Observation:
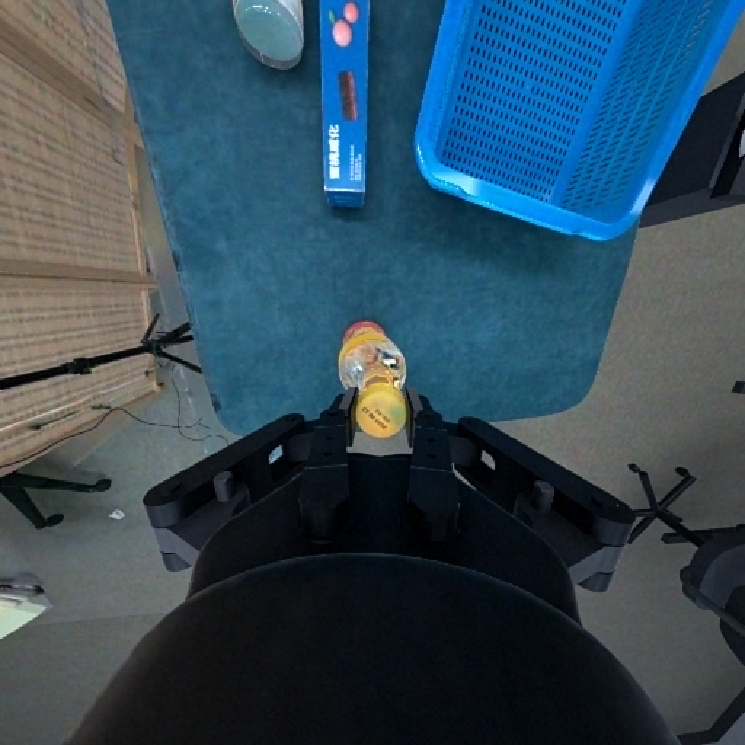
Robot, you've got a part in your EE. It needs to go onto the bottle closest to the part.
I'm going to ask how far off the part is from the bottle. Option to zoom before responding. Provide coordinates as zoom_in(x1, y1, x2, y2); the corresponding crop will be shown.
zoom_in(290, 320, 440, 470)
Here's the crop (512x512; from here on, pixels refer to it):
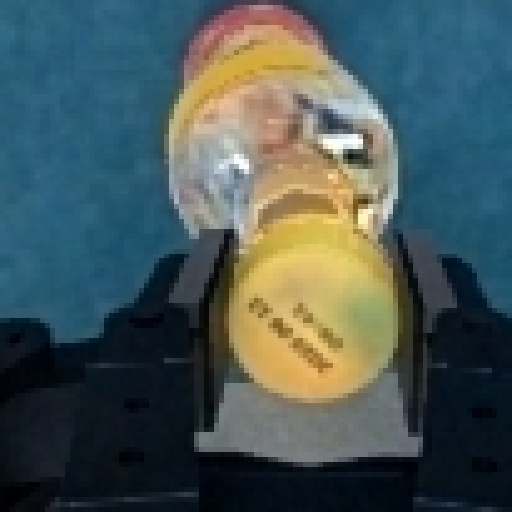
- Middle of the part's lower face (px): [313, 287]
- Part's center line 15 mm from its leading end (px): [312, 324]
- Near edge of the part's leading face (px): [294, 212]
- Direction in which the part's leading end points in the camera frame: [0.05, -0.30, 0.95]
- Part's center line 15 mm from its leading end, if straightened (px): [322, 324]
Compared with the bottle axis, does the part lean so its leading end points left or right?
Right
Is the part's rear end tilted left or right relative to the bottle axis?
Left
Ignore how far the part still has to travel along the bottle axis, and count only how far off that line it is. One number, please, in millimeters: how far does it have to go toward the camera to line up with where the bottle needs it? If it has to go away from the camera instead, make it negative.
-2.9 mm
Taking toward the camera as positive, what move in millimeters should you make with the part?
-2.9 mm
